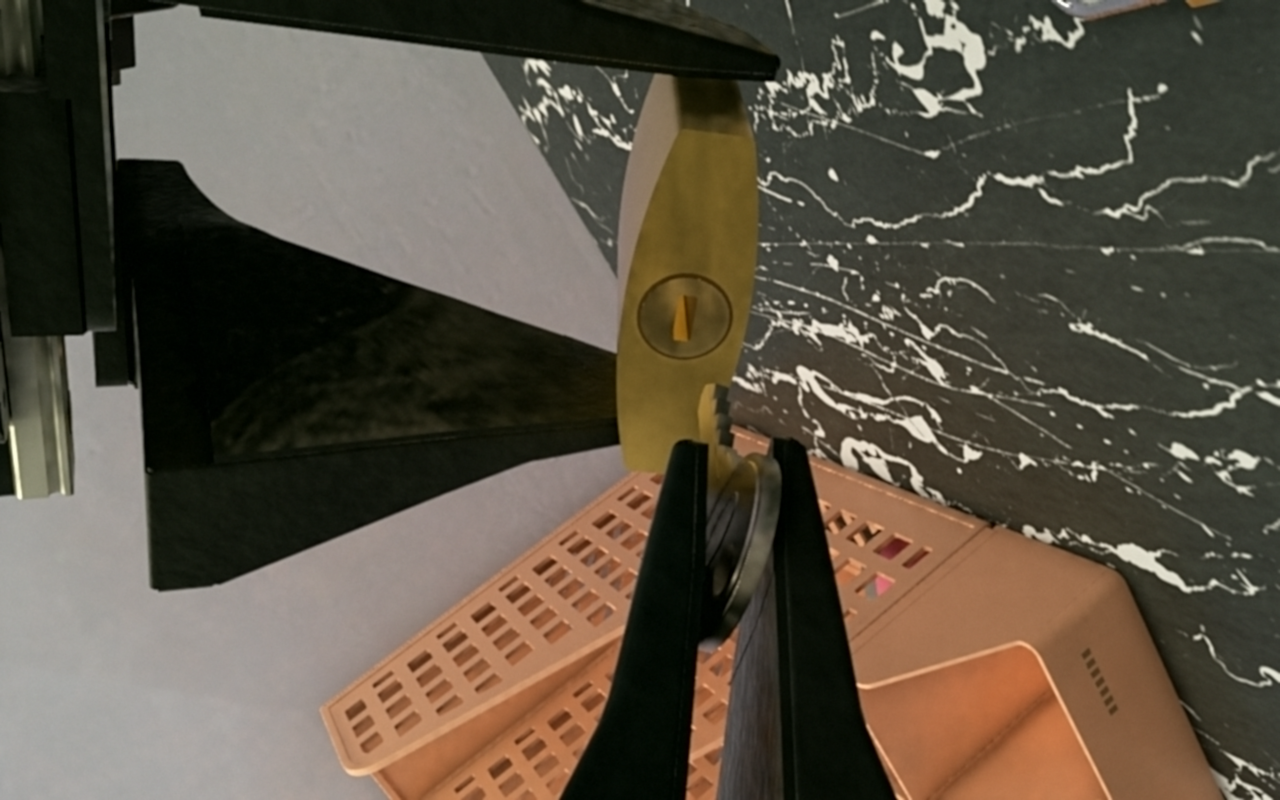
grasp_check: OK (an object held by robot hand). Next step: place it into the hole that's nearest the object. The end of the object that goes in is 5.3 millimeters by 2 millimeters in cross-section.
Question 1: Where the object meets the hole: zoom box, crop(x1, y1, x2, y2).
crop(550, 220, 940, 610)
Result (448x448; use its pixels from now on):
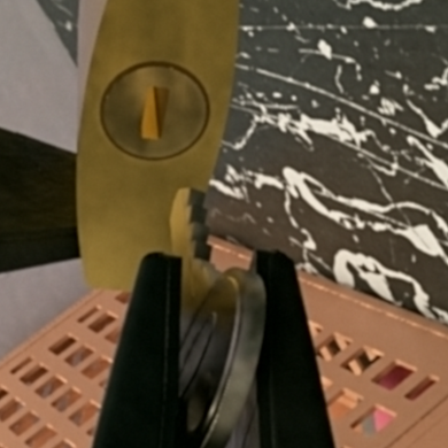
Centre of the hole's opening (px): [155, 112]
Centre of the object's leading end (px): [183, 198]
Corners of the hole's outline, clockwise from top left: [148, 85], [170, 87], [161, 139], [139, 137]
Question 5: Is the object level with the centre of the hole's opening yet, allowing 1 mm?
No
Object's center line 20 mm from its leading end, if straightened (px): [198, 309]
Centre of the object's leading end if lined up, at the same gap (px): [159, 158]
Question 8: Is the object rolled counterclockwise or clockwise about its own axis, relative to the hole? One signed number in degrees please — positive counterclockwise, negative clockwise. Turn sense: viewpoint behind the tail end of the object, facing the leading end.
-11.2
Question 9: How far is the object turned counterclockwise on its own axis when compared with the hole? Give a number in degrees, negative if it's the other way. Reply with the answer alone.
-11.2
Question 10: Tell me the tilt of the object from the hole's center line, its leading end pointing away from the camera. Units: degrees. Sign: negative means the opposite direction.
2.8
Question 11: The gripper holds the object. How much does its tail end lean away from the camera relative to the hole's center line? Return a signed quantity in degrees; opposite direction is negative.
-2.8
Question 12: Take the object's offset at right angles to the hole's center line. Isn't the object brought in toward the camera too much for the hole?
No
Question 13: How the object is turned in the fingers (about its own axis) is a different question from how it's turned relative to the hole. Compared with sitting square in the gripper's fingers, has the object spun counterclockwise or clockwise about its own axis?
Clockwise
